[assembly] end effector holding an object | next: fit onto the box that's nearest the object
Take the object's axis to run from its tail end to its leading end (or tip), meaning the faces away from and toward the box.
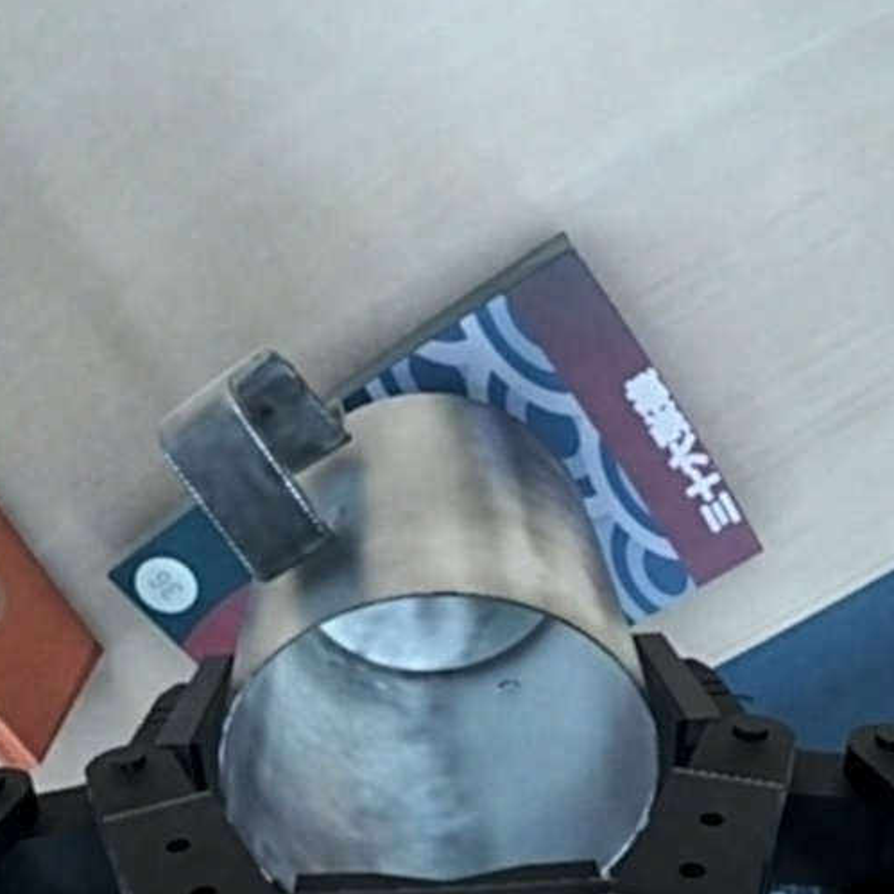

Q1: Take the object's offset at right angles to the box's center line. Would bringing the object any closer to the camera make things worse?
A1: Yes
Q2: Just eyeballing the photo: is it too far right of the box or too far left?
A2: It's too far left.
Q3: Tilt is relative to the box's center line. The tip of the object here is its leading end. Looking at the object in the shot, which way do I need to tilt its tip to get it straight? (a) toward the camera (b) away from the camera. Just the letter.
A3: a
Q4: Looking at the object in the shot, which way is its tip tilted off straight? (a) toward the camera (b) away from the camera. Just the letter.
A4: b
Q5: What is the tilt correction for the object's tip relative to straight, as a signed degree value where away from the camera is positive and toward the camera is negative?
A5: -5°
